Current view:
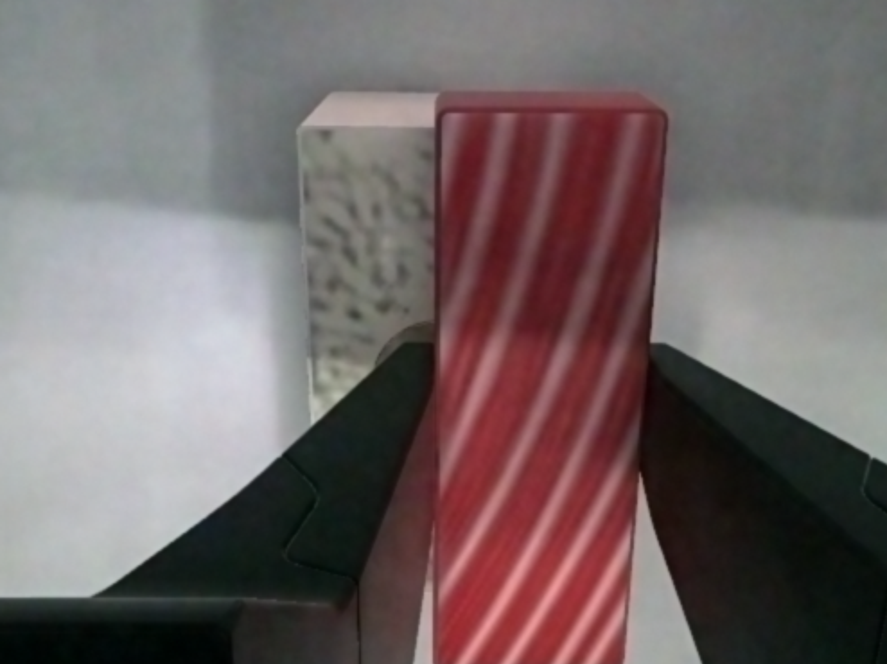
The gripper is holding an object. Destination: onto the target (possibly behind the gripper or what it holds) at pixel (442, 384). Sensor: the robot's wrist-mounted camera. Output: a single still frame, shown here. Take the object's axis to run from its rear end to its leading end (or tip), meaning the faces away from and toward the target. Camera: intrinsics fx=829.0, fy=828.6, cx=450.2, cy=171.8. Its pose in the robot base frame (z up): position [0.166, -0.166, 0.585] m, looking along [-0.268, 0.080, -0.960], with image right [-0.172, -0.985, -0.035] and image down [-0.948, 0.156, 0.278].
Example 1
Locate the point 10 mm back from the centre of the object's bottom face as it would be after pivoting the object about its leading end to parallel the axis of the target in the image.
[534, 416]
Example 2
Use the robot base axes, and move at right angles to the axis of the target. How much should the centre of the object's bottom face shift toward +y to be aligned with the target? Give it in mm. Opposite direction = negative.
11.8
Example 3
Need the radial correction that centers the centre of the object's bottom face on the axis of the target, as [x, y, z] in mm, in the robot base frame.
[-0.6, 11.8, 0.0]
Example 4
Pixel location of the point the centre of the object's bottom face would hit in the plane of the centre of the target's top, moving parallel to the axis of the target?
[528, 367]
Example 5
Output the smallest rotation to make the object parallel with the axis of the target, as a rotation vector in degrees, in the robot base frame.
[-3, 0, 0]
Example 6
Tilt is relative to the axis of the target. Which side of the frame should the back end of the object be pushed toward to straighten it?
Left
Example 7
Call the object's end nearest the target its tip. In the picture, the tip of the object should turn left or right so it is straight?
right
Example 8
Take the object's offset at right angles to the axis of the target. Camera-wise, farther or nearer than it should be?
Nearer
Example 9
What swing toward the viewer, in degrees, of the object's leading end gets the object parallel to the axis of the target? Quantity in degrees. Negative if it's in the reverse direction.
0.4
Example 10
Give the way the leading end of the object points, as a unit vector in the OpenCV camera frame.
[-0.02, -0.27, 0.96]
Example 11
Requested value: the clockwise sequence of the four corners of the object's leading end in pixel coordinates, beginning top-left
[434, 88], [645, 89], [607, 609], [432, 610]
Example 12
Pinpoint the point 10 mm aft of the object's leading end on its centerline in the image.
[539, 416]
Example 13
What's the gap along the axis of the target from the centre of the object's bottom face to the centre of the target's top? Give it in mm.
1.5 mm
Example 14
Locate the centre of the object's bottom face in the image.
[529, 373]
